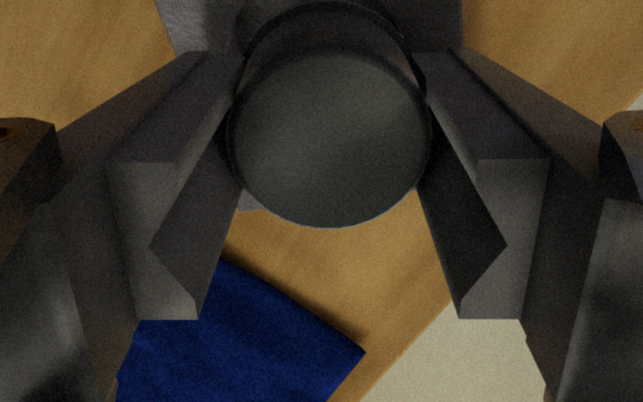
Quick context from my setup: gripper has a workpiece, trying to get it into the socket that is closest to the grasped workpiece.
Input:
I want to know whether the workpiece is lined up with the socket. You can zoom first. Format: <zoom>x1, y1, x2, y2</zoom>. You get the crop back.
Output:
<zoom>130, 0, 470, 340</zoom>
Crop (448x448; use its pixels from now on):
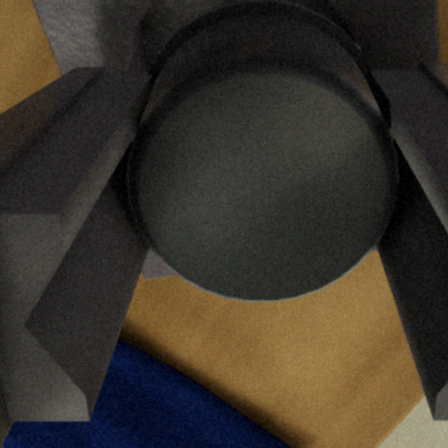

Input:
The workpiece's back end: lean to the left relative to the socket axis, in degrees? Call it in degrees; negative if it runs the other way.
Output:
-2

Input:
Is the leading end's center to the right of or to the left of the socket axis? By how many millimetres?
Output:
Right, 3.3 mm

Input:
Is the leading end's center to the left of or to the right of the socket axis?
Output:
Right

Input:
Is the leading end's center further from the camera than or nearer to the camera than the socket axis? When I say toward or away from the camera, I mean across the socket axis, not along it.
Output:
Further

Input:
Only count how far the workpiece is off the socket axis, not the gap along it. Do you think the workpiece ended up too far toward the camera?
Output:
No

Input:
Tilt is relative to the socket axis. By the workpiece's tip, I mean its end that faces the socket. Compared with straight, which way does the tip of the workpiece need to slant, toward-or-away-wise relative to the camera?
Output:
Toward the camera
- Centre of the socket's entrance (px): (243, 88)
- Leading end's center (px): (260, 124)
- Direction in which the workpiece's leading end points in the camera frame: [0.00, -0.52, 0.85]
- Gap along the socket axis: 9.2 mm
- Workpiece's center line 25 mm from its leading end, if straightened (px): (253, 222)
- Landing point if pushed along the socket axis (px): (262, 97)
